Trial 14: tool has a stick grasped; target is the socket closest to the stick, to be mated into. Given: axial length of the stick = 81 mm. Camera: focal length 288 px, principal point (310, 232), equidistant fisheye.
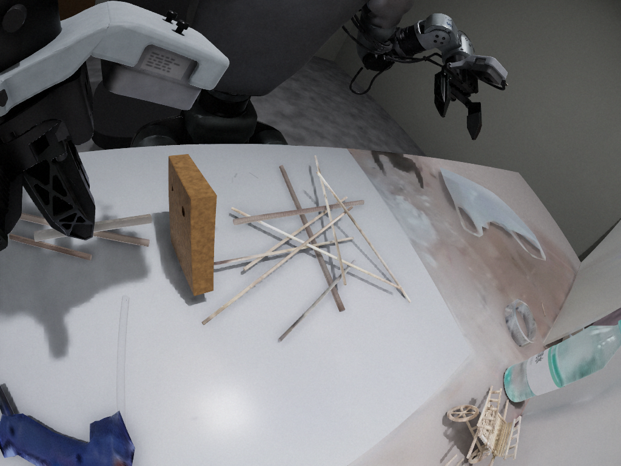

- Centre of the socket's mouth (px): (183, 211)
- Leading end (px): (150, 219)
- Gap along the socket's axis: 23.9 mm
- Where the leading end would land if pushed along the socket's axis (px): (183, 213)
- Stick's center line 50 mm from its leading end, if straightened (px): (80, 232)

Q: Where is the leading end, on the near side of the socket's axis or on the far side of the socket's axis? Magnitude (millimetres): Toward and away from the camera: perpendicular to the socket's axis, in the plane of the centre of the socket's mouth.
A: Hard to tell from this view: probably between 6.0 mm to the near side and 9.0 mm to the far side. I'd look again from closer, or from another side.

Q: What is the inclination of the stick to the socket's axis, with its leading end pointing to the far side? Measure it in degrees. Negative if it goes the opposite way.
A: 12.3

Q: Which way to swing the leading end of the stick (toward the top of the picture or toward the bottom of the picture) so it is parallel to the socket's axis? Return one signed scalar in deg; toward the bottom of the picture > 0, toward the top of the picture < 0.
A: -2.5
